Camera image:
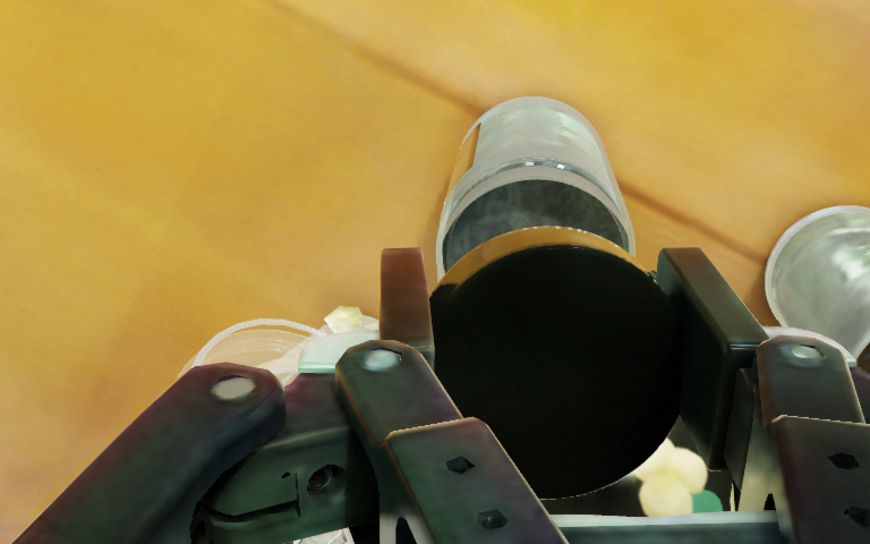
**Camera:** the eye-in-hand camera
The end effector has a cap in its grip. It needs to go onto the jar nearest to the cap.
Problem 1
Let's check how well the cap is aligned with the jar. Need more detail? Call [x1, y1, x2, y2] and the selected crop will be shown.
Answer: [300, 14, 830, 544]
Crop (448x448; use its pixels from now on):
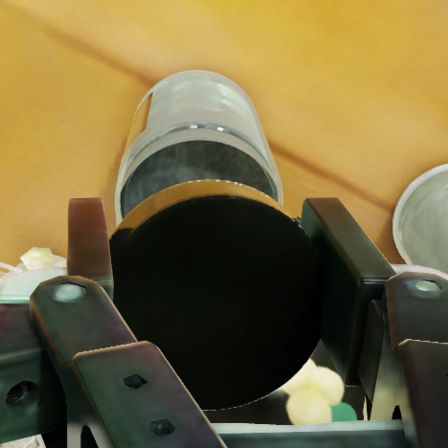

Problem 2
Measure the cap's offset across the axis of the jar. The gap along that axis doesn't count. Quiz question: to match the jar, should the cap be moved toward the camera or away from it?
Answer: Toward it

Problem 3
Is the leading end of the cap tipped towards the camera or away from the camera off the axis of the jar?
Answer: Away

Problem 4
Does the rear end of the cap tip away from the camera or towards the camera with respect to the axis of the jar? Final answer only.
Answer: Towards

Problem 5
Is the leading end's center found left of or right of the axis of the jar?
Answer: Right

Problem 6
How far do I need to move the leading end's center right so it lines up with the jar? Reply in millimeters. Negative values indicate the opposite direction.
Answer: -0.8

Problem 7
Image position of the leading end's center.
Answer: (205, 284)

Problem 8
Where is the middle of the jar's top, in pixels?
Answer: (198, 209)

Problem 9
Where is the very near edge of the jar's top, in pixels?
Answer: (195, 136)

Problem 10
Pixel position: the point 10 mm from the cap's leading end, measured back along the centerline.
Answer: (213, 302)

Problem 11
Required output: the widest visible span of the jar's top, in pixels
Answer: 150 px

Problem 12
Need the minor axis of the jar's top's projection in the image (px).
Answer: 139 px

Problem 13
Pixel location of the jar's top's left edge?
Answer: (123, 213)

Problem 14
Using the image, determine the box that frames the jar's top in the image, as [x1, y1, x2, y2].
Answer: [125, 137, 273, 277]

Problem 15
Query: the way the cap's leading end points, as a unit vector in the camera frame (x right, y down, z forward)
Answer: [-0.05, -0.28, 0.96]

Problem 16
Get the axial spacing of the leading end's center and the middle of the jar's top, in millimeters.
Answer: 34.4 mm

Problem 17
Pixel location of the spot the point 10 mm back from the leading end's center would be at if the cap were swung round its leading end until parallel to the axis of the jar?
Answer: (206, 305)

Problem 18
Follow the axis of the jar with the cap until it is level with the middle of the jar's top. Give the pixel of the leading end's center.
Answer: (202, 226)
